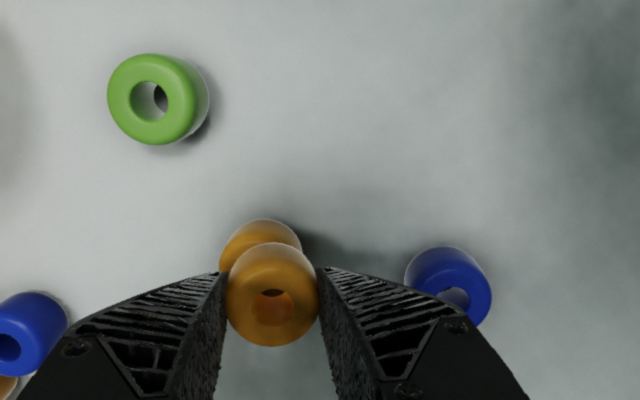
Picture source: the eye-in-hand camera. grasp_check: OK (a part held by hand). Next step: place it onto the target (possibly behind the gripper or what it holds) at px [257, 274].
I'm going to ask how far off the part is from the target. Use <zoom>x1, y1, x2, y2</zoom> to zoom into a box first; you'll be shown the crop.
<zoom>170, 190, 380, 400</zoom>
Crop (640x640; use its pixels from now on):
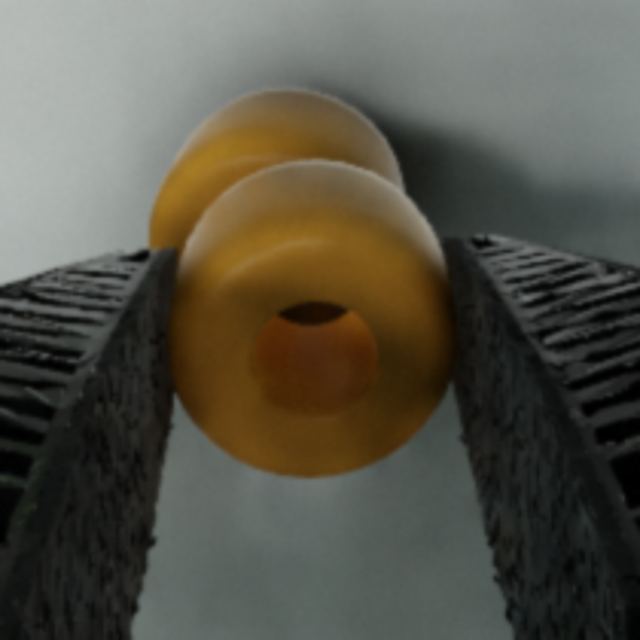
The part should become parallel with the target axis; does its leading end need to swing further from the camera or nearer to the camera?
Nearer
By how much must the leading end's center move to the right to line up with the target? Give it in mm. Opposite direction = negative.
-5
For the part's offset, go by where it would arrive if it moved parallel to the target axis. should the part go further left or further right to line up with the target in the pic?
further left
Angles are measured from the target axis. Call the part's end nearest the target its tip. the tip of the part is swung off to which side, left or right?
left
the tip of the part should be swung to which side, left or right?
right
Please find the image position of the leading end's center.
x=312, y=273
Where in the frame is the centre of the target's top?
x=266, y=257
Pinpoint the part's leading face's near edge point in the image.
x=350, y=160
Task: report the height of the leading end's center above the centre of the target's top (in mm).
3 mm
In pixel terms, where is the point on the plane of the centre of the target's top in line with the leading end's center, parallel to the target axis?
x=316, y=260
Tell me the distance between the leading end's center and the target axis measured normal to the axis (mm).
5 mm
